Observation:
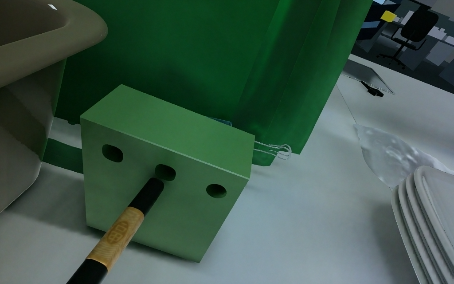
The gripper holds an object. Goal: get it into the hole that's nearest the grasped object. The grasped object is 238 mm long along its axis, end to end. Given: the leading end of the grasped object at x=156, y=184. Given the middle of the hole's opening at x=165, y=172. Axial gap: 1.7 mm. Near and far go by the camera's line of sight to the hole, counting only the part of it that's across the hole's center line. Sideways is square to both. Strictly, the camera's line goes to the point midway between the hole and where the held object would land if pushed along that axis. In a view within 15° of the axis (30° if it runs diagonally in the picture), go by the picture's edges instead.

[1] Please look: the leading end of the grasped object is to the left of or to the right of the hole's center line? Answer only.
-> left
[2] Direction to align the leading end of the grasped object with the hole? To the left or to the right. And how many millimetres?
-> 0.8 mm right
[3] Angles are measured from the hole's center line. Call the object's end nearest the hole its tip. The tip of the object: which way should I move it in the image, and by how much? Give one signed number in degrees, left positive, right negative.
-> 5°
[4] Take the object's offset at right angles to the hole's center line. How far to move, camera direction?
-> 6.4 mm toward the camera.
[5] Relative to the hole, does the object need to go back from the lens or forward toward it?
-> Forward toward the lens, 6.4 mm.
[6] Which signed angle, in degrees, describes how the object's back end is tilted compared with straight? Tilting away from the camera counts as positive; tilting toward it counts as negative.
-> -7°
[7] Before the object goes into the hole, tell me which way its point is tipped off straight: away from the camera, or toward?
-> Away
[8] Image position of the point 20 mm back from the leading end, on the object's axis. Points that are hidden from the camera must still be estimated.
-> x=130, y=220
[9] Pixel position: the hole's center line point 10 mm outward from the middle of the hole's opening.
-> x=155, y=191
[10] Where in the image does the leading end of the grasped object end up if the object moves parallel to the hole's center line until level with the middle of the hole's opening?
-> x=158, y=180
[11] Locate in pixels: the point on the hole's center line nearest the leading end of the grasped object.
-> x=163, y=175
